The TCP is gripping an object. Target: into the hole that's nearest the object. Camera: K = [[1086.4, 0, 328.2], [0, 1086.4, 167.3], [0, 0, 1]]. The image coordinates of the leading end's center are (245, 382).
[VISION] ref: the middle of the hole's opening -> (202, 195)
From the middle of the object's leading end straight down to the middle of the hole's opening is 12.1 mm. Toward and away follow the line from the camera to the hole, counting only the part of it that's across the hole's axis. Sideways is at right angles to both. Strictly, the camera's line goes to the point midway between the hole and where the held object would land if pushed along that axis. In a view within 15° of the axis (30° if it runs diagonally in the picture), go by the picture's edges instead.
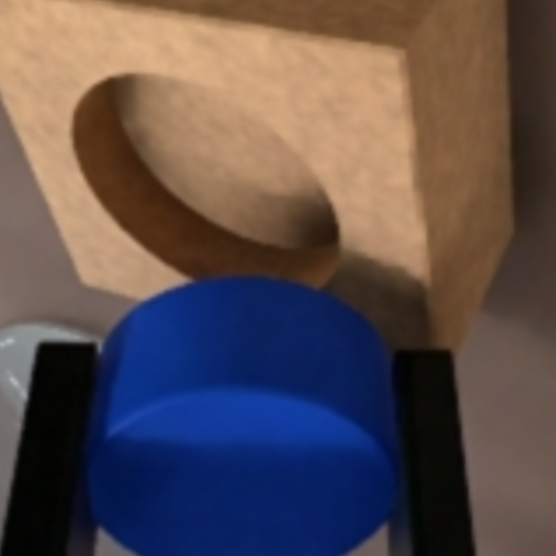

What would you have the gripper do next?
Tilt the object's rear end 21° left and 19° away from the camera, pivoting on its leading end. Shift the object 17.8 mm left and 12.4 mm towards the camera. Then push it straight in.
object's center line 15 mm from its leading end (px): (242, 480)
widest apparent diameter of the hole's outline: 308 px
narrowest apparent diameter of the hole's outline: 173 px
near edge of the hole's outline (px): (248, 110)
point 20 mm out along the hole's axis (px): (116, 312)
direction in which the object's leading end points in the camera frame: [-0.03, -0.62, 0.78]
